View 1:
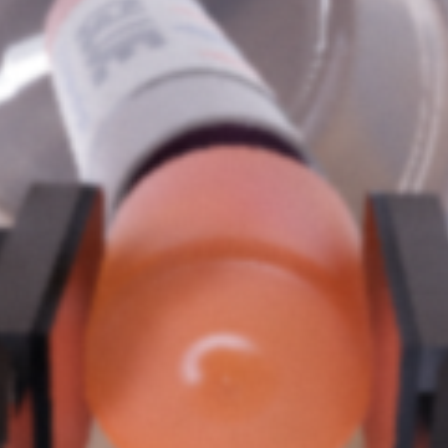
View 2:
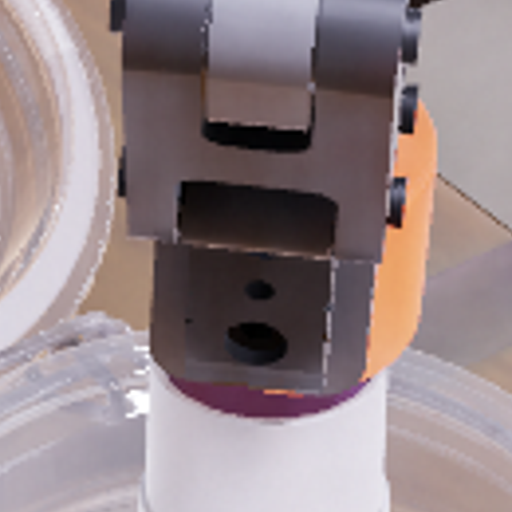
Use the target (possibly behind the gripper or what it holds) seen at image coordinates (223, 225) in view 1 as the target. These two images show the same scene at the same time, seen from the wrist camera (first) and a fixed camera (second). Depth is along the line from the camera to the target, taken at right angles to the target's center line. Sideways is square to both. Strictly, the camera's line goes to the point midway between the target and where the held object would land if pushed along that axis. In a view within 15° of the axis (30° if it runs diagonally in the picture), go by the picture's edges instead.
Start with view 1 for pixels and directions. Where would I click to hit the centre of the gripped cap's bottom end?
x=234, y=267
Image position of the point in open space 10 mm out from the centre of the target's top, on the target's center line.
x=240, y=257
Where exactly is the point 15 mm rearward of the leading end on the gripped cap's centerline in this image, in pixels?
x=230, y=330
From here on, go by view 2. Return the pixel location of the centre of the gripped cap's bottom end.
x=289, y=297
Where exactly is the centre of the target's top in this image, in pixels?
x=268, y=351
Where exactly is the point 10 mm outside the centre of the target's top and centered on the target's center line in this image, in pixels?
x=270, y=274
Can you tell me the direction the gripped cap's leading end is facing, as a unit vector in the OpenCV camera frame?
[-0.05, 0.66, 0.75]
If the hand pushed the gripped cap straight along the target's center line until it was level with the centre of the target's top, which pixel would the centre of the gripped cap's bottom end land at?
x=288, y=353
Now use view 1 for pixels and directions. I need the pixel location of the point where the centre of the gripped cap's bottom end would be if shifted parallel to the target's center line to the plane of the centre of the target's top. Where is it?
x=221, y=244
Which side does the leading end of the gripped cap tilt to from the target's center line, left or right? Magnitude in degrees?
12 deg right
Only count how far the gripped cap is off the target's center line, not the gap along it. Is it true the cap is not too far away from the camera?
No
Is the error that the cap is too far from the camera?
Yes
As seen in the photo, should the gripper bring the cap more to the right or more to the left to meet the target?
It should bring it more to the right.
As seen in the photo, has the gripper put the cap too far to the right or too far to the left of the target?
It has put it too far to the left.
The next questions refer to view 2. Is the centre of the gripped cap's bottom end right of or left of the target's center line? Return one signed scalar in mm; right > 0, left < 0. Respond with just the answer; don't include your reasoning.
2.1
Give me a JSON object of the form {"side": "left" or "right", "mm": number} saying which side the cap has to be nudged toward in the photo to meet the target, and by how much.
{"side": "left", "mm": 2.1}
